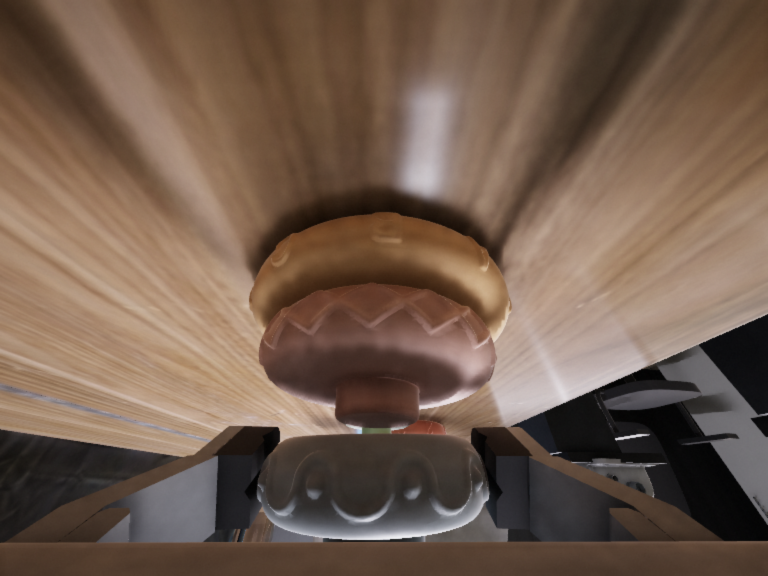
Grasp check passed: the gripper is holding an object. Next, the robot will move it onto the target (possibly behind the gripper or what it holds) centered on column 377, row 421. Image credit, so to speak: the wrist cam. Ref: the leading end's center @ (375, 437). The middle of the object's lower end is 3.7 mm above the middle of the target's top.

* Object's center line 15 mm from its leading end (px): (374, 501)
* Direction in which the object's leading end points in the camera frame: [-0.01, -0.83, 0.55]
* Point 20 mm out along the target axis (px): (374, 510)
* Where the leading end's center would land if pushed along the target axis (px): (375, 424)
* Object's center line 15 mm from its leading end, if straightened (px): (373, 502)
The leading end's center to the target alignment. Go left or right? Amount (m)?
0.0004 m right
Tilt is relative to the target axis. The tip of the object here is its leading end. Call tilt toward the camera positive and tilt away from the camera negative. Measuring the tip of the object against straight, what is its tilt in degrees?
+5.3°
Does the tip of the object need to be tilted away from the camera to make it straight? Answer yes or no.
yes
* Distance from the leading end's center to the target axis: 0.0047 m
